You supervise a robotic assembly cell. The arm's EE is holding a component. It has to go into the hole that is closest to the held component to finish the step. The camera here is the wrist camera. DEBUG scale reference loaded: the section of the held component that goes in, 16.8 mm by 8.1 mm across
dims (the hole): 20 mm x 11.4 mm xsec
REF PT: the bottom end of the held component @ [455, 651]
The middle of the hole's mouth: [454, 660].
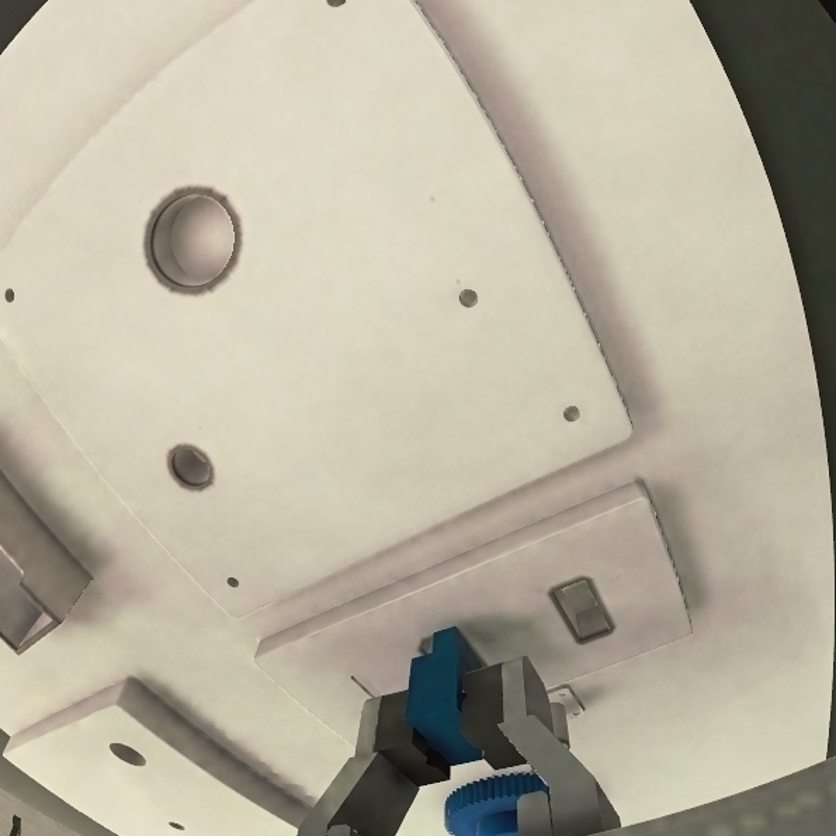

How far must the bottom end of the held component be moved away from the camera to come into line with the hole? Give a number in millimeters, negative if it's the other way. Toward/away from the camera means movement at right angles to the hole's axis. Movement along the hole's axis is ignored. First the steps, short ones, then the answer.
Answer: Leading end at [455, 651], hole at [454, 660]
Gap along the axis ≈ 6.5 mm
Pushed straight in, it lands at [456, 633]
Its miss has a component of 27.2 px nearer to the camera
Scale that way ≈ 2.55 px/mm
Offset = 27.2 / 2.55 = 10.7 mm
So: 10.7
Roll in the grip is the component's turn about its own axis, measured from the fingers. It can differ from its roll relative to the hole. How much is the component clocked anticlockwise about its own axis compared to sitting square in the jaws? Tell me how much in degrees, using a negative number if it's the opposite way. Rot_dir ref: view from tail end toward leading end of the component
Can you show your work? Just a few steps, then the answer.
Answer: Across its leading end, its midline runs from [441, 655] to [470, 647]
Square in the fingers, that would run from [441, 655] to [470, 647]
So it's rolled about 0°
So: 0
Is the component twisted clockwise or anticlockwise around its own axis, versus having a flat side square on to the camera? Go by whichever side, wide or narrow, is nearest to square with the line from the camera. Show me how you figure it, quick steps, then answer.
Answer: Across its leading end, its midline runs from [441, 655] to [470, 647]
Square to the camera, that would run from [439, 650] to [471, 652]
So it's rolled about 28° anticlockwise
So: Anticlockwise
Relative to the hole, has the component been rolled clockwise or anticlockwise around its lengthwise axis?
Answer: Clockwise
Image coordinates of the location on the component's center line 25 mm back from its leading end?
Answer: [452, 736]
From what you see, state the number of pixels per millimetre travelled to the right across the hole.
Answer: 3.7
